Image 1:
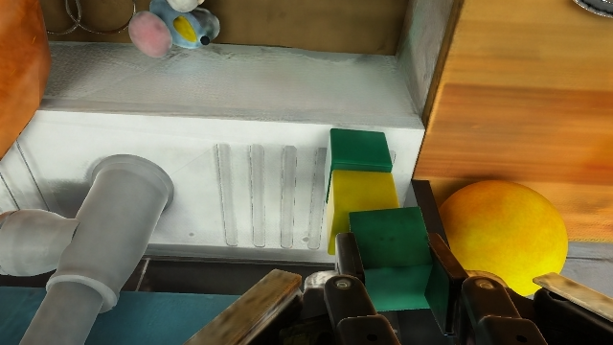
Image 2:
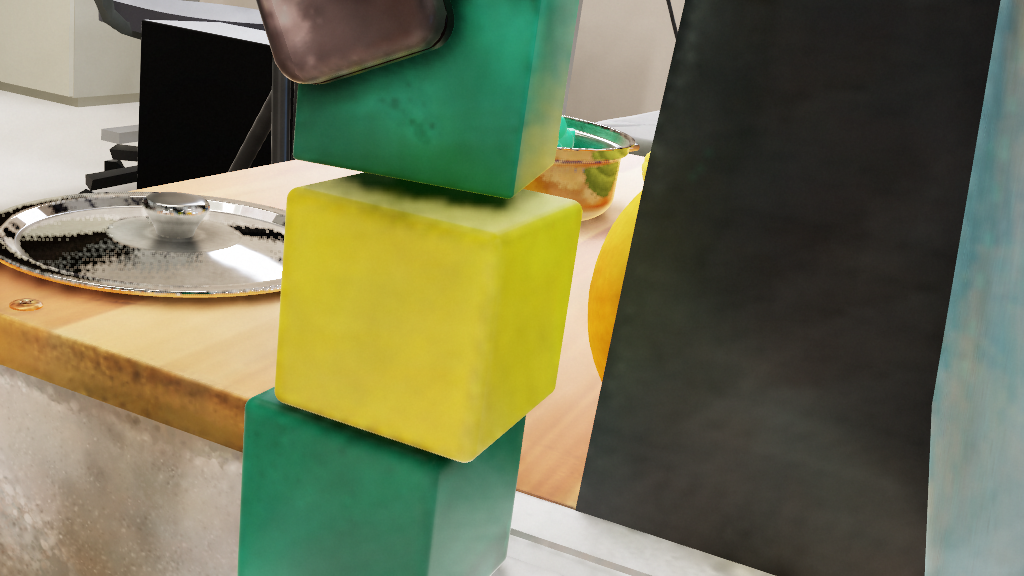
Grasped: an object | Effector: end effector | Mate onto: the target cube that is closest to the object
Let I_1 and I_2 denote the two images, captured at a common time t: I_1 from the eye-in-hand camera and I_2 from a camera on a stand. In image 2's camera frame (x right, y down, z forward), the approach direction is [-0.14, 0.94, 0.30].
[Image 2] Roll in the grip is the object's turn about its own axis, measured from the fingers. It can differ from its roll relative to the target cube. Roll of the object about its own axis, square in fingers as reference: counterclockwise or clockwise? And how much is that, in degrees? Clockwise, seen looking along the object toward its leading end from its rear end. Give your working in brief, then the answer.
Across its leading end, its midline runs from (334, 145) to (535, 181)
Square in the fingers, that would run from (340, 143) to (532, 183)
So it's rolled about 7° counterclockwise
Answer: 7° counterclockwise
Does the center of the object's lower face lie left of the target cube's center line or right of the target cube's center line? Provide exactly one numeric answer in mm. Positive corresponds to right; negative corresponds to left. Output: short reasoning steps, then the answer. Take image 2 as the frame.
Leading end at (433, 163), target cube at (444, 192)
Gap along the axis ≈ 1.7 mm
Pushed straight on, it lands at (431, 175)
Its miss has a component of 14.8 px left
Scale that way ≈ 7.46 px/mm
Offset = 14.8 / 7.46 = 2.0 mm
Answer: -2.0
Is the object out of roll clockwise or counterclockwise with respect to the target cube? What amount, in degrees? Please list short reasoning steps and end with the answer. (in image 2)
Across its leading end, its midline runs from (334, 145) to (535, 181)
Matched to the target cube, that would run from (344, 142) to (529, 184)
So it's rolled about 11° counterclockwise
Answer: 11° counterclockwise
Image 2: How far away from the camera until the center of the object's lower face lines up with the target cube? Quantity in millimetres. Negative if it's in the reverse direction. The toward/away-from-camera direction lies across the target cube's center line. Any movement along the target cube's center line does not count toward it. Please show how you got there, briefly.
Image 2: leading end at (433, 163), target cube at (444, 192)
Image 1: leading end at (384, 232), target cube at (363, 237)
Let g be the gap along the axis, d the offset away from image 2's camera, and s the offset to the right in image 2
s ≈ -2.0 mm
In image 2 it looks 3.8 mm out along the axis: 0.98 g + 0.21 d = 3.8
In image 1 it looks 9.3 mm across the axis (right is positive): 0.97 d + 0.23 s = 9.3
Solving: g = 1.7 mm, d = 10.1 mm
Answer: -10.1
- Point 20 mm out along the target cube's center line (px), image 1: (367, 275)
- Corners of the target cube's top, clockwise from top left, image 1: (334, 212), (402, 216), (388, 259), (327, 256)
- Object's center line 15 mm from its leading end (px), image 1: (389, 259)
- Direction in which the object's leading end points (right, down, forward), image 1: [0.01, -0.65, 0.76]
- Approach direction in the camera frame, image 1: [0.01, -0.65, 0.76]
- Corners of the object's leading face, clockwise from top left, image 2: (290, 159), (371, 133), (554, 165), (511, 200)
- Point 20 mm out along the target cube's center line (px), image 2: (463, 35)
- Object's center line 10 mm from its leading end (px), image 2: (441, 90)
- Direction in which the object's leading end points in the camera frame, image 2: [-0.14, 0.95, 0.30]
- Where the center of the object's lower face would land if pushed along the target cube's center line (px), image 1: (383, 228)
